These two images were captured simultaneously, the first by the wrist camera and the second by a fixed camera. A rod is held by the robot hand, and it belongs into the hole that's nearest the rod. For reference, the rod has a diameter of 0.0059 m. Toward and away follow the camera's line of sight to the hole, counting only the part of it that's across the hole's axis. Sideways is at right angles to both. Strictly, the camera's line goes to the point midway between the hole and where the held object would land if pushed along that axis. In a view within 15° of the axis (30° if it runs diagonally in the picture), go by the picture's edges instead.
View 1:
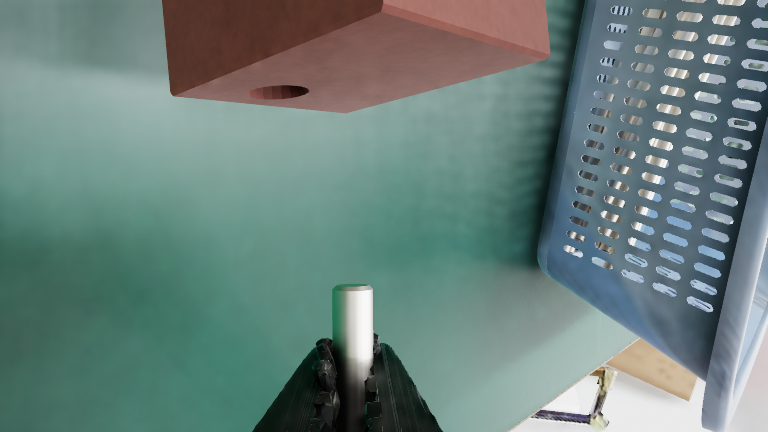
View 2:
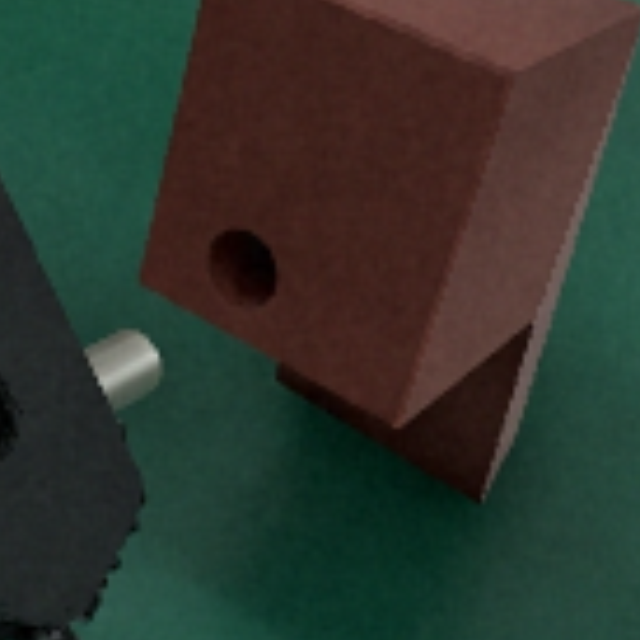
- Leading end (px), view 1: x=352, y=285
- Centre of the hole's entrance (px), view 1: x=278, y=92
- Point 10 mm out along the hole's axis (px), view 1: x=284, y=161
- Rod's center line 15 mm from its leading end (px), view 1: x=353, y=387
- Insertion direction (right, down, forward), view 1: [-0.09, -1.00, 0.01]
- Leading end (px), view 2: x=139, y=358
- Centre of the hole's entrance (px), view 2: x=241, y=269
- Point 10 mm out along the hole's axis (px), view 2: x=187, y=298
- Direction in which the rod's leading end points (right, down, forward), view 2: [0.61, -0.30, 0.73]
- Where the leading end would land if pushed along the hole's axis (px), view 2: x=307, y=262
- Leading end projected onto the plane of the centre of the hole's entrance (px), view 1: x=334, y=91
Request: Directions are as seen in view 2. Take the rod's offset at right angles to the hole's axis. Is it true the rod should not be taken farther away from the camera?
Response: No
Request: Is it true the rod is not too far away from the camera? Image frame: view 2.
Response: Yes
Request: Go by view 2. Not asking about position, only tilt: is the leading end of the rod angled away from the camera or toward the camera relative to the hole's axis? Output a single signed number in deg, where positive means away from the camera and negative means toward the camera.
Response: -5
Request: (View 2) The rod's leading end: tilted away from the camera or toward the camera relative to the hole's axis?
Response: Toward
